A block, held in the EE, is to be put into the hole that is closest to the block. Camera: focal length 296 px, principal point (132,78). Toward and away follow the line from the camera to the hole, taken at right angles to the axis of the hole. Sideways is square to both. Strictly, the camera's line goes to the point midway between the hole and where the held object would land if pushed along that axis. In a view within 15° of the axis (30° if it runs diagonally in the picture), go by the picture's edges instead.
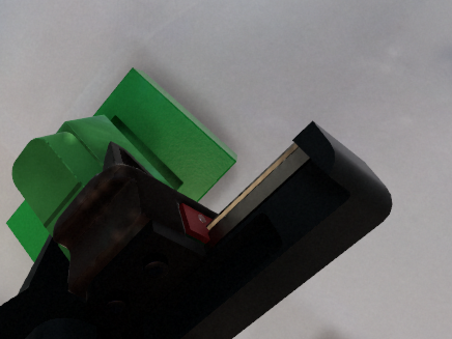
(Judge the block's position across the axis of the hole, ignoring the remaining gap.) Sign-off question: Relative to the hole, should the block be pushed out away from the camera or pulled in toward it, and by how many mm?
Out away from the camera, 4.0 mm
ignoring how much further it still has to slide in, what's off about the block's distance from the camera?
it's too close
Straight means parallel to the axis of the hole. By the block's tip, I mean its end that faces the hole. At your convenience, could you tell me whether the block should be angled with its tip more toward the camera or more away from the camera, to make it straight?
Away
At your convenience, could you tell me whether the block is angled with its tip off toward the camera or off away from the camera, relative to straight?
Toward
